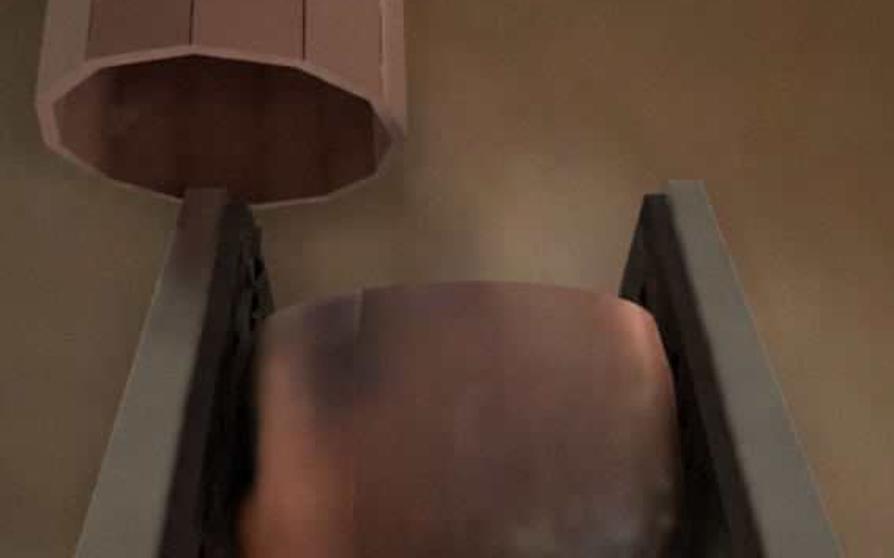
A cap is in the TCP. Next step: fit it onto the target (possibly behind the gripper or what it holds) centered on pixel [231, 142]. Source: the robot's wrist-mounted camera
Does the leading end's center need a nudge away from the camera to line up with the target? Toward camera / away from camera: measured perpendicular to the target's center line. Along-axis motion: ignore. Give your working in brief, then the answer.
Leading end at (456, 341), target at (231, 142)
Gap along the axis ≈ 20.4 mm
Pushed straight on, it lands at (446, 151)
Its miss has a component of 5.8 px away from the camera
Scale that way ≈ 4.39 px/mm
Offset = 5.8 / 4.39 = 1.3 mm
Final answer: no

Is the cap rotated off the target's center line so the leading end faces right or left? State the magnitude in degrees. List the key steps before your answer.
Leading end at (456, 341)
10 mm back along its center line: (458, 446)
If it were straight, that would be at (461, 446)
The difference has a component of 2.6 px left
At about 10.68 px/mm, that's 2.6 / 10.68 = 0.2 mm
Its back end leans asin(0.2 / 10) = 1° that way, so its leading end points right
Final answer: right, 1°

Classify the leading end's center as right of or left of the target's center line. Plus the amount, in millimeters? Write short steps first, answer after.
Leading end at (456, 341), target at (231, 142)
Gap along the axis ≈ 20.4 mm
Pushed straight on, it lands at (446, 151)
Its miss has a component of 214.5 px right
Scale that way ≈ 9.97 px/mm
Offset = 214.5 / 9.97 = 21.5 mm
Final answer: right, 21.5 mm
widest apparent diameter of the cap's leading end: 412 px
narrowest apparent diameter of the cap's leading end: 100 px
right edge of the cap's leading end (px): (648, 340)
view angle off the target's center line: 64°
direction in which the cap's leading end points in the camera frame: [-0.04, -0.94, 0.34]
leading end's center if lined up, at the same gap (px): (223, 343)
